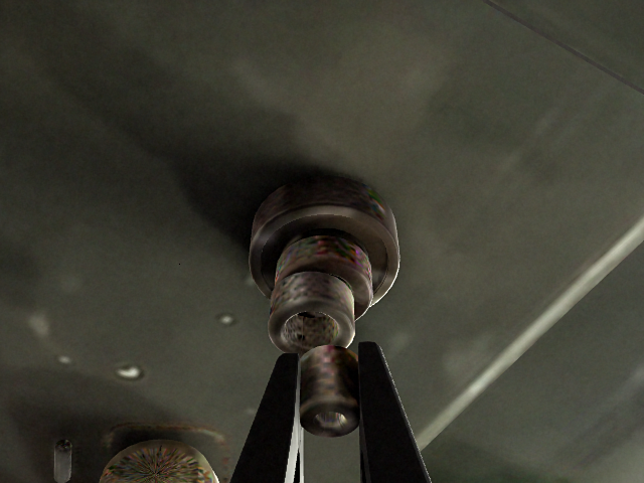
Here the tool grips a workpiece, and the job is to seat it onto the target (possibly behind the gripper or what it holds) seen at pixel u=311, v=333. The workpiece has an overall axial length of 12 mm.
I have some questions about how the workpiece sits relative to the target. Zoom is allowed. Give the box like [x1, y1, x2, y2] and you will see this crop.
[240, 260, 430, 450]
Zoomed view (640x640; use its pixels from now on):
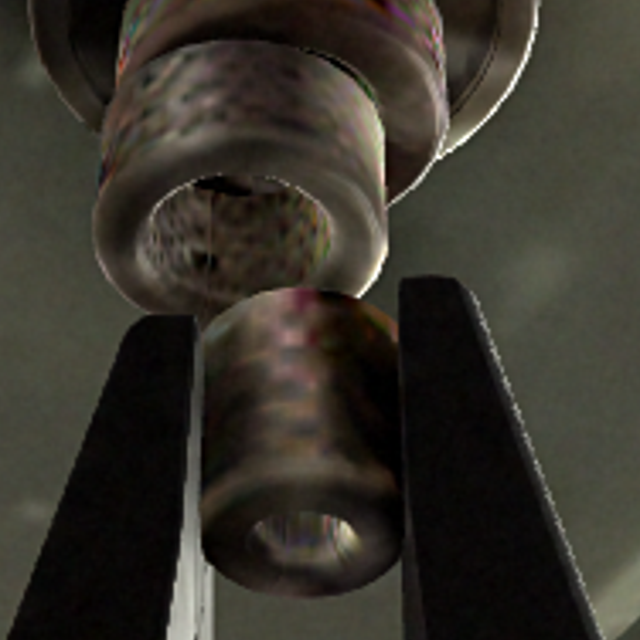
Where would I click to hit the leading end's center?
[303, 344]
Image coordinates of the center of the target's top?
[240, 249]
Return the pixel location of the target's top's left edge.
[90, 248]
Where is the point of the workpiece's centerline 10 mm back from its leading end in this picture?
[304, 505]
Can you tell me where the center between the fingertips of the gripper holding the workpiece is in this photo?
[300, 352]
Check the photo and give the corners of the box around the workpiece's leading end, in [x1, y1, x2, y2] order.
[196, 277, 409, 407]
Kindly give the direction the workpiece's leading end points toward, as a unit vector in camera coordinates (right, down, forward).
[0.00, -0.69, 0.72]
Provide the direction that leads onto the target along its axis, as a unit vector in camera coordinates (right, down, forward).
[0.00, -0.63, 0.77]
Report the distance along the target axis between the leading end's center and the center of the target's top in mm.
4.7 mm
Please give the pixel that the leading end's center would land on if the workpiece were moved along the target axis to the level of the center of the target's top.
[302, 279]
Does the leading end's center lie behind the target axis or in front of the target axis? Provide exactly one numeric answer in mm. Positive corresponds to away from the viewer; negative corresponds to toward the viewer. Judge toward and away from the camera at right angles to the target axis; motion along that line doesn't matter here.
2.3
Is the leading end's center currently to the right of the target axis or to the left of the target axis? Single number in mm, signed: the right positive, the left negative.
3.4
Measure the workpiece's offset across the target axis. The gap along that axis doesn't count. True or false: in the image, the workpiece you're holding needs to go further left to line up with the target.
True
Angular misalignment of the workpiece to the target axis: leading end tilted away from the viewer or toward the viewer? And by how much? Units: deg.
Toward, 5 deg
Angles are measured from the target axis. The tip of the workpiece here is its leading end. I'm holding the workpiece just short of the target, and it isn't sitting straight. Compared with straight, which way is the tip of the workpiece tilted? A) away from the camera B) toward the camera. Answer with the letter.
B
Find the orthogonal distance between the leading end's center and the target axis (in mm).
4.1 mm
